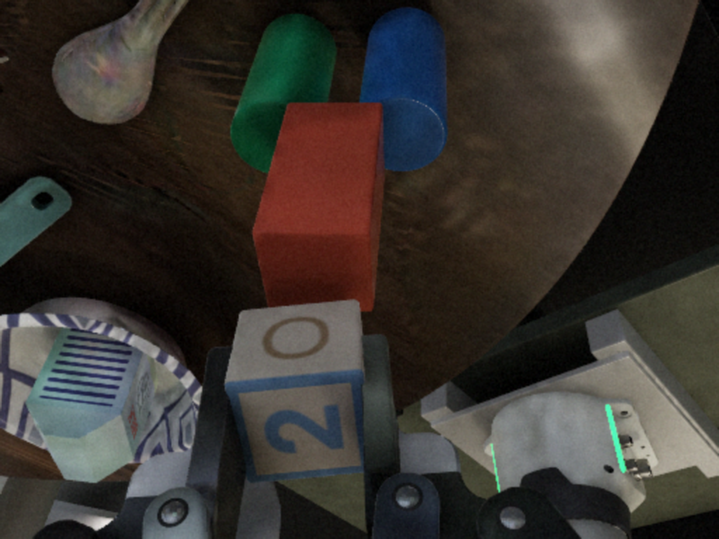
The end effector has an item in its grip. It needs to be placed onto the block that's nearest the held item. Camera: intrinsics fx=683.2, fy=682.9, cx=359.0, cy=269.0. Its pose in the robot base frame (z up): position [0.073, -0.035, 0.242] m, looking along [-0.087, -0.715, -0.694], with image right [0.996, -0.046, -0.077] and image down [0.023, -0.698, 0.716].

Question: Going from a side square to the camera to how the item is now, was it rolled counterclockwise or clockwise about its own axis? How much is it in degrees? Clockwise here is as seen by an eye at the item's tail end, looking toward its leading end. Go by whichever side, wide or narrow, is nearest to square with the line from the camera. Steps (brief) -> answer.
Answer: Across its leading end, its midline runs from [249, 357] to [364, 346]
Square to the camera, that would run from [248, 349] to [364, 354]
So it's rolled about 10° counterclockwise
So: Counterclockwise, 10°
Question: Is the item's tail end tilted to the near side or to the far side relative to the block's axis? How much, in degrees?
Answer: Near side, 18°
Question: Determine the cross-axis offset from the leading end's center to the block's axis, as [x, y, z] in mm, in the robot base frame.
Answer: [2.2, 15.8, 0.0]
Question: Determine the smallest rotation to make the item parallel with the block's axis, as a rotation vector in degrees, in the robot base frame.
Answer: [17, -7, 0]
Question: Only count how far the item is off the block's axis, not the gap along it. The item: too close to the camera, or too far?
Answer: Too far
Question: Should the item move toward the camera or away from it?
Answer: toward
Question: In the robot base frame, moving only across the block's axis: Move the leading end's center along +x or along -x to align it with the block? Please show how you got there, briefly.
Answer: Move right ≈ -1.1 mm, along [0.98, -0.20, 0.00]
Move to the far side ≈ -15.9 mm, along [-0.20, -0.98, 0.00]
x: -1.1 × 0.98 + -15.9 × -0.2 = 2.1 mm
So: +x
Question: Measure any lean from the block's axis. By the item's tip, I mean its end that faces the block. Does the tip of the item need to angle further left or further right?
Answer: Further right
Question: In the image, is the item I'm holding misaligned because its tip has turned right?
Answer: No
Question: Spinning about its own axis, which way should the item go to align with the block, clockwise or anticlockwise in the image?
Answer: It should go clockwise.
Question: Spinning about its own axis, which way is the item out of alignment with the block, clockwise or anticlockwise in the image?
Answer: It's out anticlockwise.
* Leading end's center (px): [306, 351]
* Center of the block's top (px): [315, 275]
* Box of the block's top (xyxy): [250, 231, 373, 313]
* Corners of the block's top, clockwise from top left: [250, 231], [370, 234], [373, 313], [267, 310]
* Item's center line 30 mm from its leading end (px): [302, 429]
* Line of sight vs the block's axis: 47°
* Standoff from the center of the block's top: 13.0 mm
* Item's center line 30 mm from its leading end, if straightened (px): [289, 454]
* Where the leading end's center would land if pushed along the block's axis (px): [312, 314]
